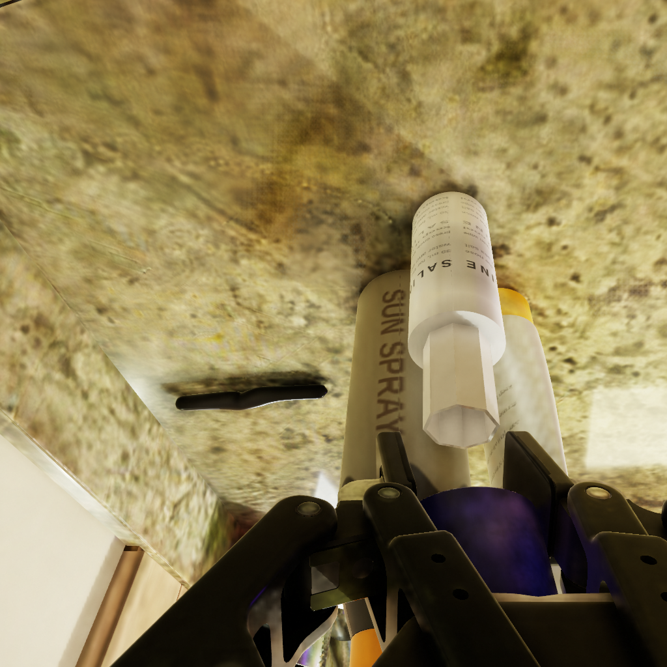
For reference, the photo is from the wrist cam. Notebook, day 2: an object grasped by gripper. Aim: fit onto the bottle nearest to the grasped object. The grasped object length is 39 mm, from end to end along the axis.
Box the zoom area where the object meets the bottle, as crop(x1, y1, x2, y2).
crop(360, 360, 620, 620)
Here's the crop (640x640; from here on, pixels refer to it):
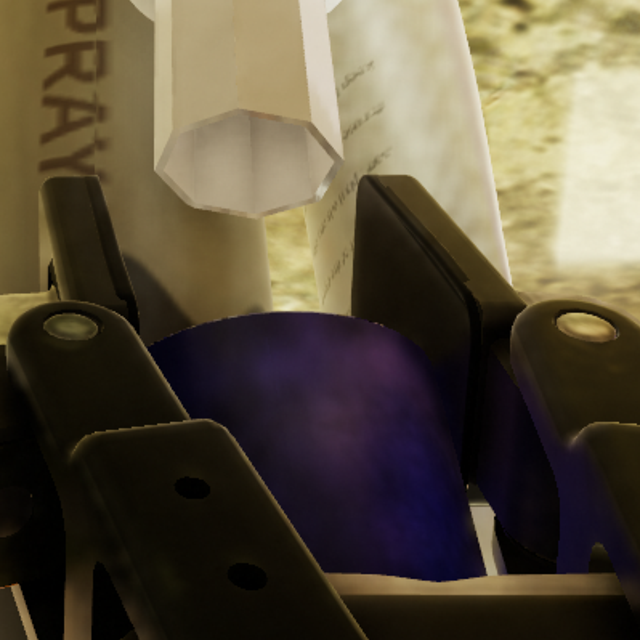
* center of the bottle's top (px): (247, 166)
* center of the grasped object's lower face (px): (268, 391)
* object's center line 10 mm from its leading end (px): (284, 481)
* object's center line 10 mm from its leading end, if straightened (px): (273, 481)
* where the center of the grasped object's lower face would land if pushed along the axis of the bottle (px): (253, 159)
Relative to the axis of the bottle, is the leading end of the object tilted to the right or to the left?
left
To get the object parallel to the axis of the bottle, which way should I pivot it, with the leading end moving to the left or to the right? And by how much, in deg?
right, 6 degrees
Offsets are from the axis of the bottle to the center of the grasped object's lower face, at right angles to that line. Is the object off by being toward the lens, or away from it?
Toward the lens, 1 mm.
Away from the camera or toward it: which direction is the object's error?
Toward the camera.
